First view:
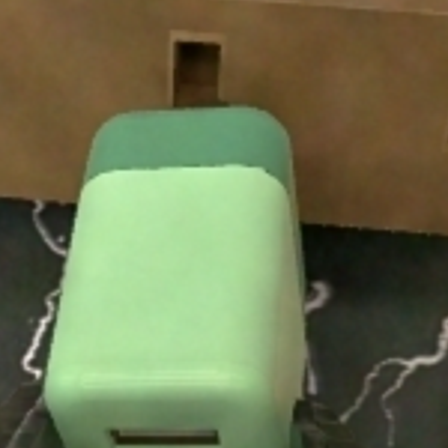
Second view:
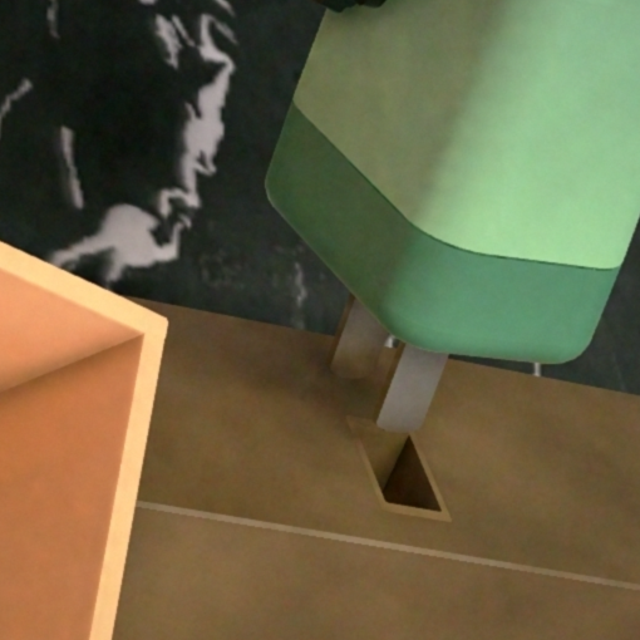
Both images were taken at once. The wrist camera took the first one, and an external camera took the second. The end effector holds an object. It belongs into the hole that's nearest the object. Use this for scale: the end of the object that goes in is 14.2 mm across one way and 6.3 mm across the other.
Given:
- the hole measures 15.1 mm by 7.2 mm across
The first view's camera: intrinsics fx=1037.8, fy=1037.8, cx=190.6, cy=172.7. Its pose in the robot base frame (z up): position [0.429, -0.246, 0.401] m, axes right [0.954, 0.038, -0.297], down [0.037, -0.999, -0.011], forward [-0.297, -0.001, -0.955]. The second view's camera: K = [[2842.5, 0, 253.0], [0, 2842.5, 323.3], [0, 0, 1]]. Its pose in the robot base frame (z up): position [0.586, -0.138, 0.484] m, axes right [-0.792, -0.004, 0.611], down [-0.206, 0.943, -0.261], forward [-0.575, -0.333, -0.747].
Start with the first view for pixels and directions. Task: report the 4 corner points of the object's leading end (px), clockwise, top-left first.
[188, 99], [228, 97], [239, 163], [201, 165]
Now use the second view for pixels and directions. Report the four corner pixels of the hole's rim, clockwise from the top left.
[354, 424], [409, 434], [442, 512], [385, 502]
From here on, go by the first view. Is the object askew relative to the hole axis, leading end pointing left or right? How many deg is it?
Left, 1 degree
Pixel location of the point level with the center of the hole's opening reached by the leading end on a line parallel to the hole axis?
[216, 118]
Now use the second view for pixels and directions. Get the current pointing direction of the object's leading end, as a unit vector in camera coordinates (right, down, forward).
[-0.31, 0.88, 0.37]
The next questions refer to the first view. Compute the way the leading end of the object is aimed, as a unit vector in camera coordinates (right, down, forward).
[0.09, -0.70, 0.71]
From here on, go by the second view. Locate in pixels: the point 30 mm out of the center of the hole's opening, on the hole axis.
[497, 253]
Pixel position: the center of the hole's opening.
[397, 467]
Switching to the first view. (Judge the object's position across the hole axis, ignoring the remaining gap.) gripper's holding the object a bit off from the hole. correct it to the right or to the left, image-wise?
to the left
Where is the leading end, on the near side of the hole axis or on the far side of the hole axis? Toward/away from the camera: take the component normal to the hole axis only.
Far side
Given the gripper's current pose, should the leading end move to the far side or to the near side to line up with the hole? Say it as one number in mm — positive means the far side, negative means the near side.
-6.1
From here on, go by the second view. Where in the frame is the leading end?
[369, 402]
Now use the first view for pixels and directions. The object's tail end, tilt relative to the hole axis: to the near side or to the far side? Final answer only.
Far side
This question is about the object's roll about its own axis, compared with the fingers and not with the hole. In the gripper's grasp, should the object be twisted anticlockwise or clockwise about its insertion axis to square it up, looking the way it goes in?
Clockwise
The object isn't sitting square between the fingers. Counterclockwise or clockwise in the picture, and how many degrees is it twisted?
Counterclockwise, 9°
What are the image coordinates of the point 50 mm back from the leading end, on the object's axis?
[185, 402]
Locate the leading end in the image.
[214, 132]
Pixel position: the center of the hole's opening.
[195, 83]
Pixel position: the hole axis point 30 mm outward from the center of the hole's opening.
[176, 202]
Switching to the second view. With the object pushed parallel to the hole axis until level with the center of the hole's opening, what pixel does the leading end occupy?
[357, 430]
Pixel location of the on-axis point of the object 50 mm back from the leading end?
[516, 8]
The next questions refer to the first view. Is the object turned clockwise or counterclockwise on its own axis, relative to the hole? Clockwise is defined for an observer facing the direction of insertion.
Counterclockwise
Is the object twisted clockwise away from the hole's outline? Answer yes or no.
No
